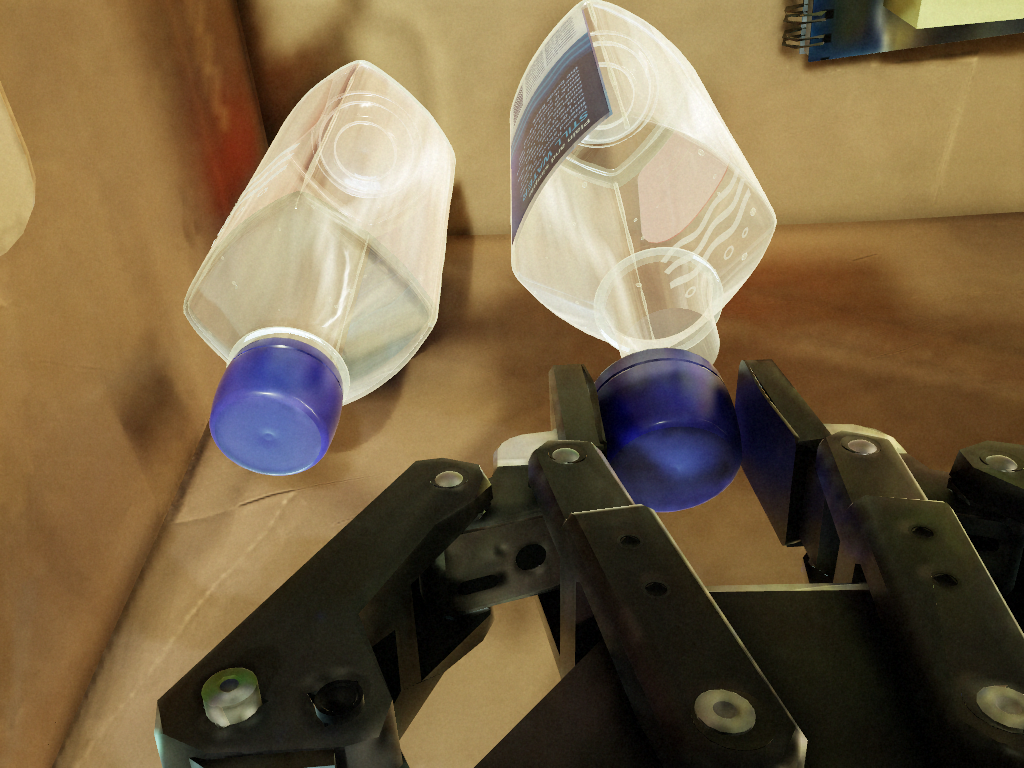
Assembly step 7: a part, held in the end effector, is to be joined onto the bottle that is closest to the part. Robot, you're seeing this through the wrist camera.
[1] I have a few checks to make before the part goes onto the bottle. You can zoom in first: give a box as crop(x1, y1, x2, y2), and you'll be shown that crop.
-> crop(570, 230, 820, 480)
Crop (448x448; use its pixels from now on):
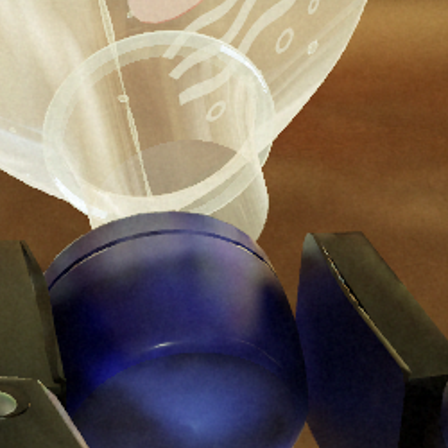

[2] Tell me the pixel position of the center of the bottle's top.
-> (180, 214)

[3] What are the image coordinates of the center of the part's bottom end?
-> (152, 299)

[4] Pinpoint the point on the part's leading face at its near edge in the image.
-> (128, 210)

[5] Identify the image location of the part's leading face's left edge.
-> (34, 327)

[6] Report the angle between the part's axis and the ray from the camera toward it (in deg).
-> 44°

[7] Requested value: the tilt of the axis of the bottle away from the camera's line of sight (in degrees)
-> 38°

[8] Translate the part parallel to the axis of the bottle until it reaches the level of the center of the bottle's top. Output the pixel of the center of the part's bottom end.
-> (137, 235)

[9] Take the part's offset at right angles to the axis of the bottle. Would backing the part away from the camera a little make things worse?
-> Yes

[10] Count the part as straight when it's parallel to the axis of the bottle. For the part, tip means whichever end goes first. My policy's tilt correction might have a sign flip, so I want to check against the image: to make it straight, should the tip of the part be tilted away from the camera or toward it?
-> The tip should be tilted away from the camera.

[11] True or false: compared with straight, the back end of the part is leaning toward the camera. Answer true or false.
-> false

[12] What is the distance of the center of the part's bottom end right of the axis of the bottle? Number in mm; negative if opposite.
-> -5.9

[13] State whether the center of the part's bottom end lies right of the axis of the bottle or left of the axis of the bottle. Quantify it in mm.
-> Left, 5.9 mm
